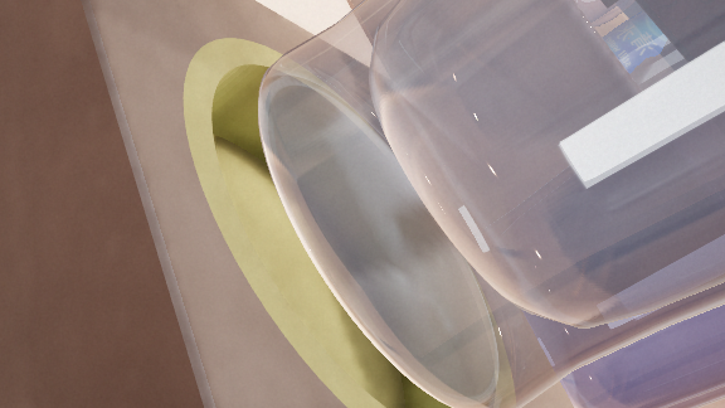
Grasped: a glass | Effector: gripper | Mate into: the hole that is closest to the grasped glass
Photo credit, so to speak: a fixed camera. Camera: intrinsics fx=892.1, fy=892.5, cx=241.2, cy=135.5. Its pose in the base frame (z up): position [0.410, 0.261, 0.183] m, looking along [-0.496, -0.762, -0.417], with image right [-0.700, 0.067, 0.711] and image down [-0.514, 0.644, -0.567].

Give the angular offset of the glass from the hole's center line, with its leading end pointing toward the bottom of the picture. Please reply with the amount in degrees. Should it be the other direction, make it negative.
-1
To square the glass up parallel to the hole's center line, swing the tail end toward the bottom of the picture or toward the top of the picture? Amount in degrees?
Up, 1°
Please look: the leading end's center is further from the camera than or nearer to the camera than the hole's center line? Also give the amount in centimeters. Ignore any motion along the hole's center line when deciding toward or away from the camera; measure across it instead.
Further, 0.48 cm
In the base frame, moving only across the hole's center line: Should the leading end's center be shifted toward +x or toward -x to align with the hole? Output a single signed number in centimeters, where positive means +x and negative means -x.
0.45
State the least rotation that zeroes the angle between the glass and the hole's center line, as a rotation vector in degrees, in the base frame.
[0, 1, 0]
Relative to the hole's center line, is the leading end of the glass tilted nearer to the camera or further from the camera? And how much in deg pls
Nearer, 1°
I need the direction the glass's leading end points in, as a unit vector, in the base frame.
[0.02, 0.00, -1.00]
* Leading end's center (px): [387, 231]
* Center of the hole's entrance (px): [363, 234]
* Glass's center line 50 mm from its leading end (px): [685, 37]
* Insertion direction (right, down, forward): [-0.71, 0.57, 0.42]
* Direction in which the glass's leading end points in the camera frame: [-0.72, 0.56, 0.41]
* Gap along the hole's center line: 0.17 cm
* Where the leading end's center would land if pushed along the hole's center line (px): [379, 236]
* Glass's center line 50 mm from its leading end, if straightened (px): [682, 33]
